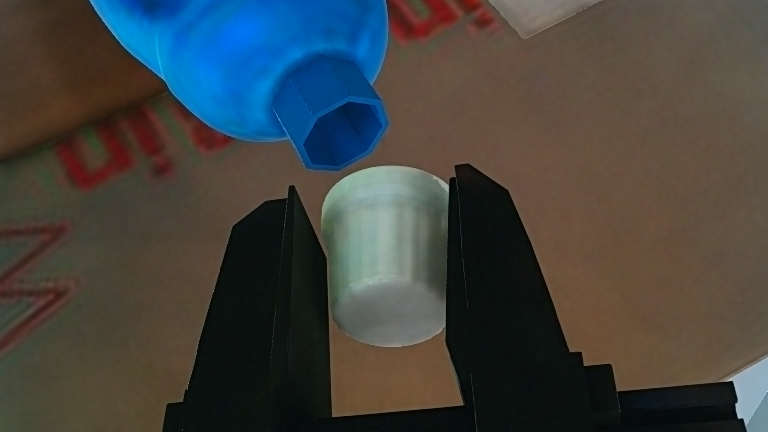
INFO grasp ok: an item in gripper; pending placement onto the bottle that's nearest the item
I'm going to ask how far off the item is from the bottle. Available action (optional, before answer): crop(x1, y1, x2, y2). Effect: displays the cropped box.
crop(170, 50, 510, 390)
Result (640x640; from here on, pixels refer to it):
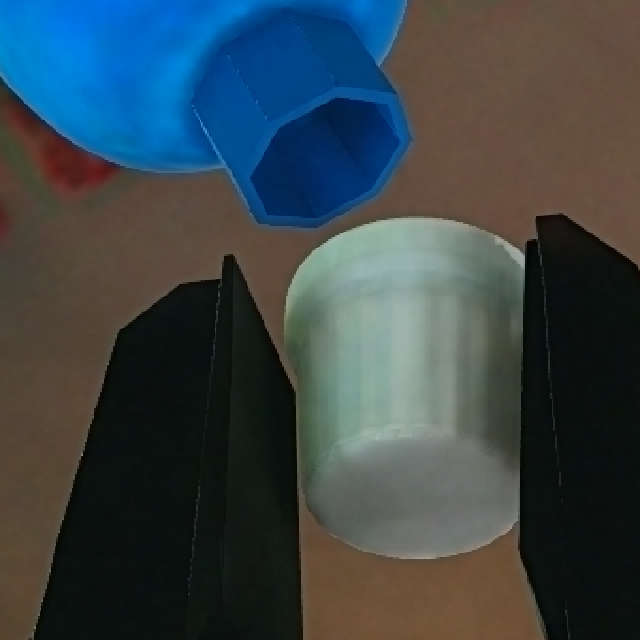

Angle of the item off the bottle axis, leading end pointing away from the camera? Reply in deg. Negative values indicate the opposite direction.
13.9

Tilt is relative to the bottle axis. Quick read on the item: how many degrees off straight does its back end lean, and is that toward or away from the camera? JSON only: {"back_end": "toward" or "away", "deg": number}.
{"back_end": "toward", "deg": 13.9}
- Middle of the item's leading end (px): (417, 303)

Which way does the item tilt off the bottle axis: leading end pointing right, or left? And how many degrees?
23.8 deg right
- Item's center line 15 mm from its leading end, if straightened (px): (489, 416)
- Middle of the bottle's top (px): (326, 159)
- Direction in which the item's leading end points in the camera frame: [0.01, -0.75, 0.66]
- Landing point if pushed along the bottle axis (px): (325, 160)
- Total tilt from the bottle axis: 27.4 deg
